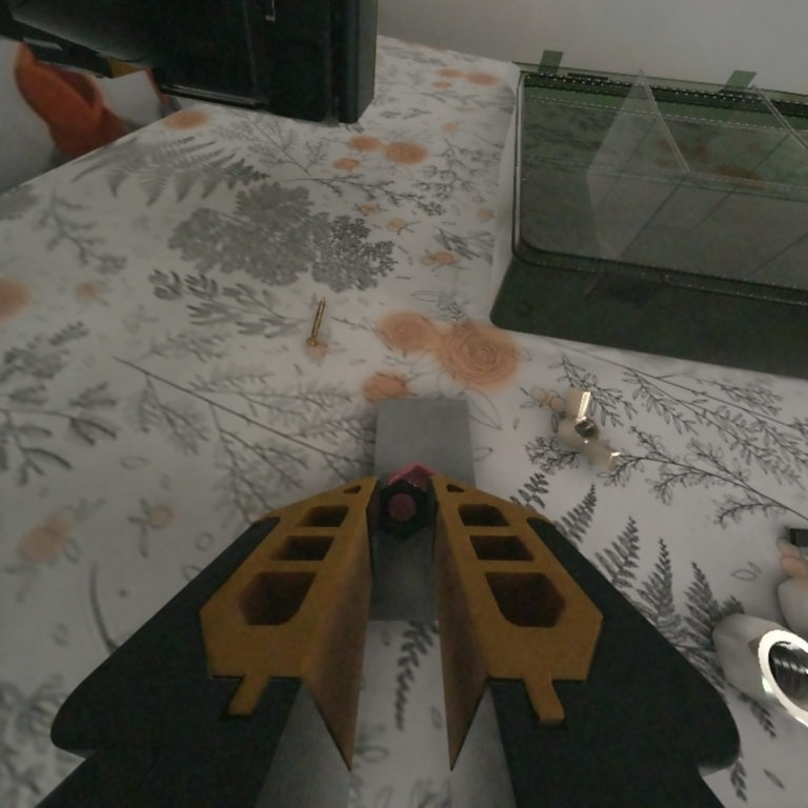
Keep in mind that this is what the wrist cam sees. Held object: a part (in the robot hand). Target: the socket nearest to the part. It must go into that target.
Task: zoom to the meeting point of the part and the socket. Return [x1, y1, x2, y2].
[340, 440, 490, 590]
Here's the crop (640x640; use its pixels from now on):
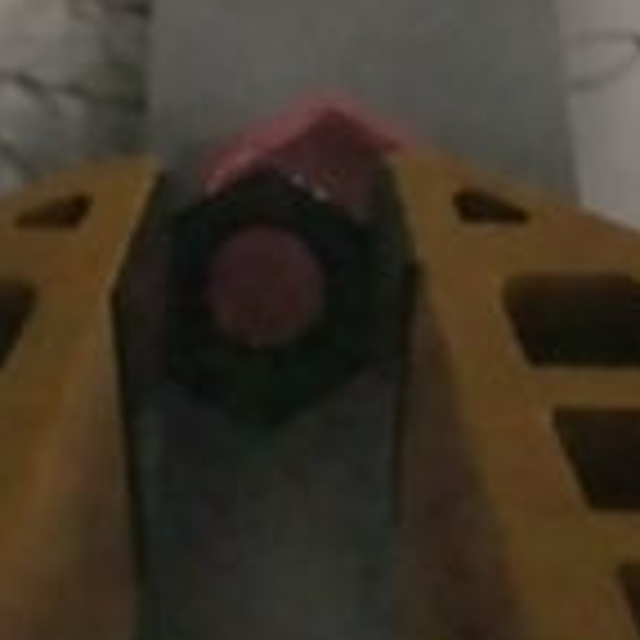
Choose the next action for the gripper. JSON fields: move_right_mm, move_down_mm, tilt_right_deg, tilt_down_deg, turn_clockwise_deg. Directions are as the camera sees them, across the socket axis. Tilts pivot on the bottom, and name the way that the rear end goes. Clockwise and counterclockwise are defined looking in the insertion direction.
{"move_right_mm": 6.0, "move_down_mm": -4.0, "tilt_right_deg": 2, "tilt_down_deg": -10, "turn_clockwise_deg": 0}
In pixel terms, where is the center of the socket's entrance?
(330, 239)
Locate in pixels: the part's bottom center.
(266, 281)
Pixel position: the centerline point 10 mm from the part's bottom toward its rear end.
(263, 295)
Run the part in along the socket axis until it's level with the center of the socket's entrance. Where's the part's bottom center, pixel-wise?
(265, 285)
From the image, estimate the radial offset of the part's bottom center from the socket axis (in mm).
7 mm
